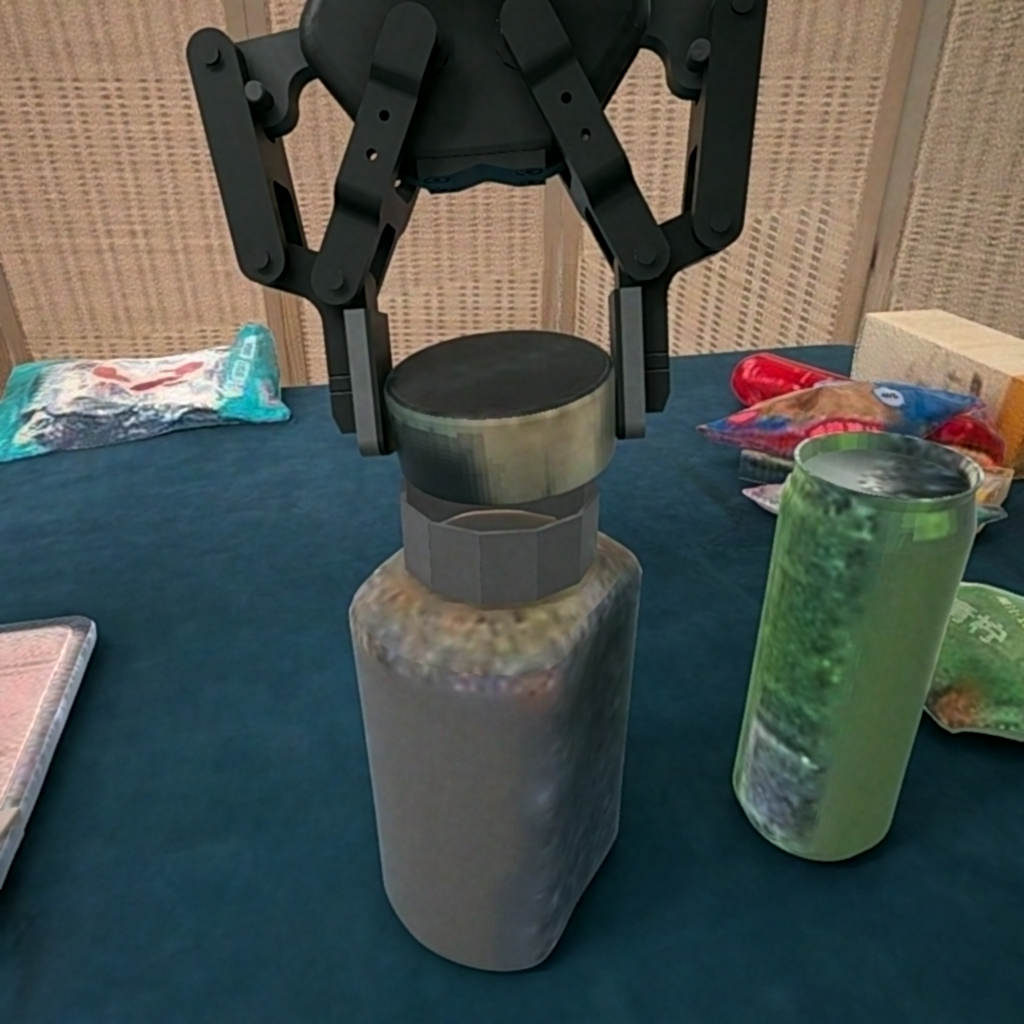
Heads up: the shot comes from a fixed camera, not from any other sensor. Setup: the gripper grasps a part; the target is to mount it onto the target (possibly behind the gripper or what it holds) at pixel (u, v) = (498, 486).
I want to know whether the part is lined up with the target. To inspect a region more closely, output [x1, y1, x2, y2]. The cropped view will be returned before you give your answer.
[320, 260, 680, 620]
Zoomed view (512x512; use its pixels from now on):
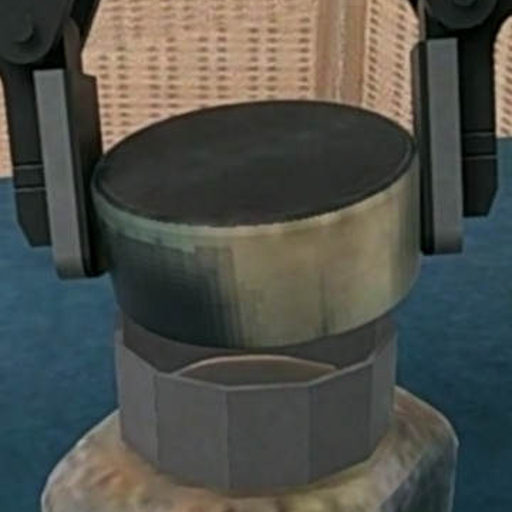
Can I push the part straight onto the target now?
Not yet. Tilt the part's back end 5 degrees right and 5 degrees farther from the camera, pivoting on its lower end. Shift the part 2.4 mm left and 9.8 mm closer to the camera. Then guide it straight on.
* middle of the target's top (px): x=254, y=321
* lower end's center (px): x=266, y=269
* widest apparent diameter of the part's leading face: 309 px
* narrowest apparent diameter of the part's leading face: 143 px
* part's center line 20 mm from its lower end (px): x=256, y=175
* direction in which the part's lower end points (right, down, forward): [0.09, 0.84, 0.53]
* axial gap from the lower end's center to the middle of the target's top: 6.9 mm
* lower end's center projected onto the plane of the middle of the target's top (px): x=266, y=300
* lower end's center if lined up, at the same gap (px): x=253, y=289
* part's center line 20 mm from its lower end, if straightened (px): x=265, y=172
